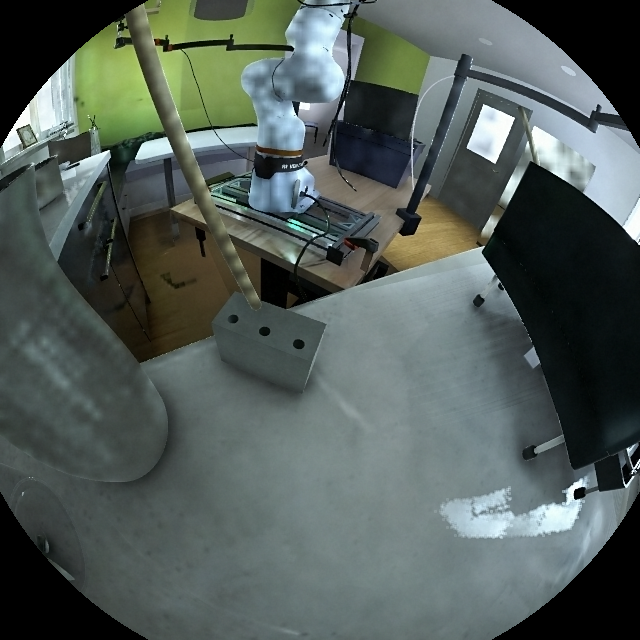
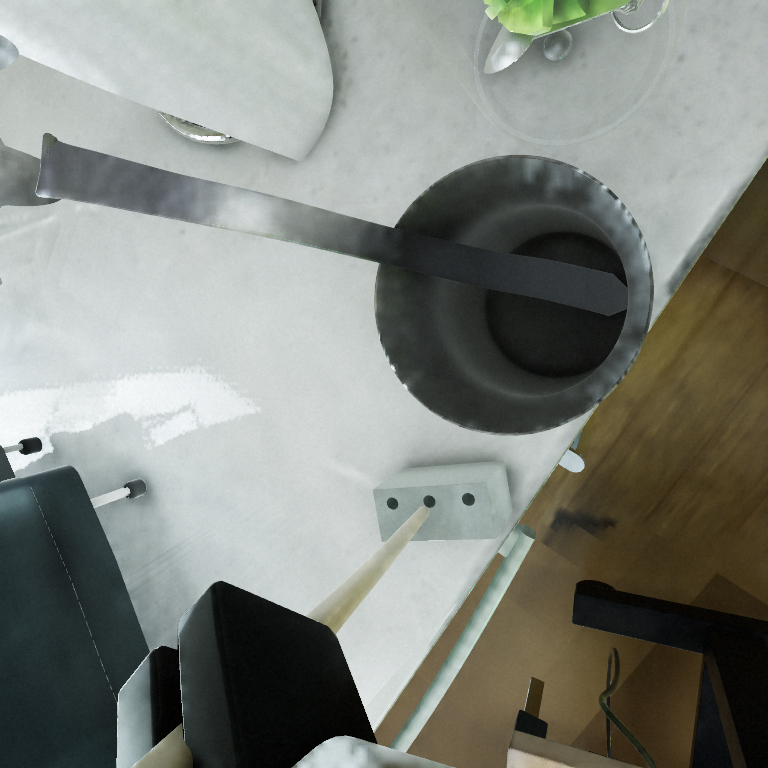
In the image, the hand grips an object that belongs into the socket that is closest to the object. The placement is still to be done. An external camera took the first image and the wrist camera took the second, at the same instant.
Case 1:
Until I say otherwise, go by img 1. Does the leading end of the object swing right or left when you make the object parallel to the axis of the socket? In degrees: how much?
Left, 17.8°

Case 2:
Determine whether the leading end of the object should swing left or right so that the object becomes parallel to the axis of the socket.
Left

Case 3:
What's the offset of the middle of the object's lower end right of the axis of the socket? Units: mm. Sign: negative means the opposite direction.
-4.1

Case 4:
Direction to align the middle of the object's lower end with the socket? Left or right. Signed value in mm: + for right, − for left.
4.1

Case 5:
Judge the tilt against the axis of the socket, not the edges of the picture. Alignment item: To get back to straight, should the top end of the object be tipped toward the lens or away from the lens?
The top end should be tipped 3.6° away from the lens.

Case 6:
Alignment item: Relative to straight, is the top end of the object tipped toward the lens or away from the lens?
The top end is tipped 3.6° toward the lens.
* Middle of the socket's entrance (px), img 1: (264, 331)
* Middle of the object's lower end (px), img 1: (257, 307)
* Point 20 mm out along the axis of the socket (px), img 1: (264, 308)
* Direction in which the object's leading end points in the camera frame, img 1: [0.12, 0.55, 0.83]
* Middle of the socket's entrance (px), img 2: (429, 501)
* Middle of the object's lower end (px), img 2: (424, 511)
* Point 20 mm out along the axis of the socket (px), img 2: (416, 513)
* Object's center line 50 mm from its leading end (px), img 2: (411, 525)
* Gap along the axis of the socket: 20.3 mm
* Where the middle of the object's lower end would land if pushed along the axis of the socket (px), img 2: (436, 499)
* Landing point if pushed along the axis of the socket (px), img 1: (257, 330)
